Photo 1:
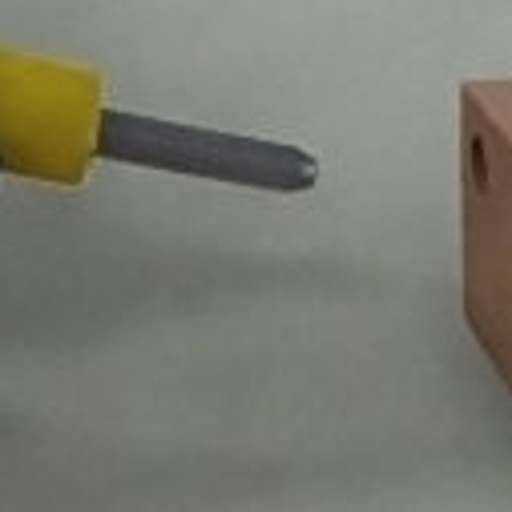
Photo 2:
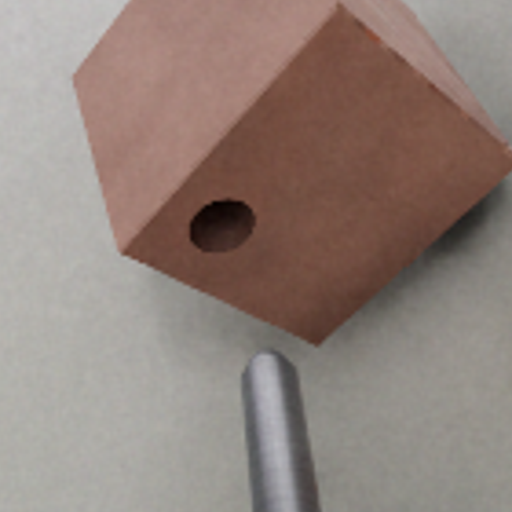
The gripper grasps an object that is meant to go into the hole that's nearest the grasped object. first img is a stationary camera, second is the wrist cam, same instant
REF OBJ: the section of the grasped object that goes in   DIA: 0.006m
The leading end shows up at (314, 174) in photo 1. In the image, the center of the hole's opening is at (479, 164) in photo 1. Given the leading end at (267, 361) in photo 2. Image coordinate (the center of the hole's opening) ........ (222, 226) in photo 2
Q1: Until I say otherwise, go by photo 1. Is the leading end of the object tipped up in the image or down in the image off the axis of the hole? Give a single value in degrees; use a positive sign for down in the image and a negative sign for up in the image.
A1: +13.7
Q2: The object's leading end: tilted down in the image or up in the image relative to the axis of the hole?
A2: Down
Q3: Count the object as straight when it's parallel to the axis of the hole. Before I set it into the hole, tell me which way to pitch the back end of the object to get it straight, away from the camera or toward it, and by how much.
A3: Away from the camera by 4.9°
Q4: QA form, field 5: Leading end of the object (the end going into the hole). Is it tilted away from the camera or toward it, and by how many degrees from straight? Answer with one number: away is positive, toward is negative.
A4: 4.9°
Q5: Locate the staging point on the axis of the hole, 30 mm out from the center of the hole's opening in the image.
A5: (245, 182)
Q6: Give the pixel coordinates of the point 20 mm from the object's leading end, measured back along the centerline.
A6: (157, 144)
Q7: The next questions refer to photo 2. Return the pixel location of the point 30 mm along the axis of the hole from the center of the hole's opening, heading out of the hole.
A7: (297, 425)
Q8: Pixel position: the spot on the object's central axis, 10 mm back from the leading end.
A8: (276, 429)
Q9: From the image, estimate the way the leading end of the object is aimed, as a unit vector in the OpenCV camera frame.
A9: [-0.08, -0.66, 0.74]
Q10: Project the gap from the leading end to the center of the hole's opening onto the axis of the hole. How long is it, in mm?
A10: 21.2 mm
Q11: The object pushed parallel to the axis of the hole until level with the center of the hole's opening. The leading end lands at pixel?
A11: (217, 228)
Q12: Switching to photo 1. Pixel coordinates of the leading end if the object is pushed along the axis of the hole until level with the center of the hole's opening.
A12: (478, 161)
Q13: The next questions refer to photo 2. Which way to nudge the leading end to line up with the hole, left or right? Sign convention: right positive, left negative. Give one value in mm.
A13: +0.6
